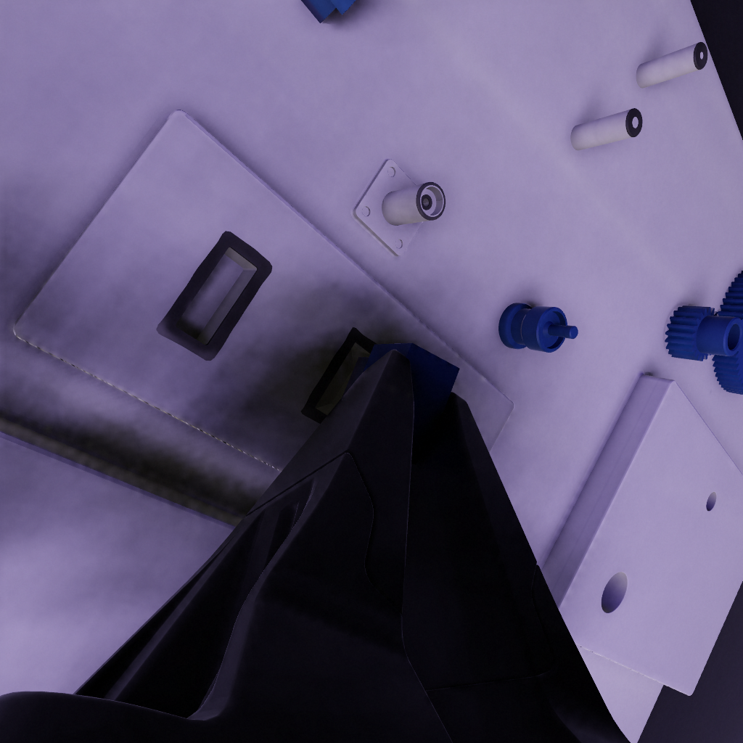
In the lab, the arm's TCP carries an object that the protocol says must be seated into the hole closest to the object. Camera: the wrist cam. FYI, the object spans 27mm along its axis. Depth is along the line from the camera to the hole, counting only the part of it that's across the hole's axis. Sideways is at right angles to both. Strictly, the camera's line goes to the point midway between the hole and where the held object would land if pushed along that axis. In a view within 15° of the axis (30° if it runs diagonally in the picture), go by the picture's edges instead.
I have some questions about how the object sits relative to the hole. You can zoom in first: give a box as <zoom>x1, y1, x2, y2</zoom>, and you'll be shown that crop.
<zoom>270, 270, 470, 470</zoom>
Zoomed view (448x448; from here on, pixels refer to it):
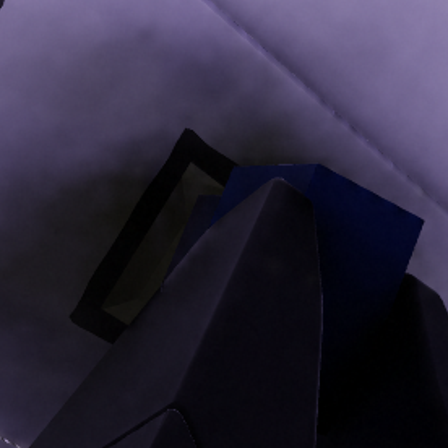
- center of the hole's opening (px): (179, 254)
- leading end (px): (200, 279)
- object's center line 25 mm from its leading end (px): (319, 302)
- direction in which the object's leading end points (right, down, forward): [-0.43, -0.03, 0.90]
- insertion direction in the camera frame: [-0.52, -0.17, 0.84]
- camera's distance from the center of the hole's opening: 11.7 cm
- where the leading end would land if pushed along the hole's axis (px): (189, 274)
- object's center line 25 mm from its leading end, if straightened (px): (341, 339)

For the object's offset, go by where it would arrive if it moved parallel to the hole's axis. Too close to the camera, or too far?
Too far.

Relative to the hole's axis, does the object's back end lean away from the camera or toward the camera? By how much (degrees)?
toward, 8.4°

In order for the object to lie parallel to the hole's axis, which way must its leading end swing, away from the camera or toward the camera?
toward
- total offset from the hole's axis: 3 mm
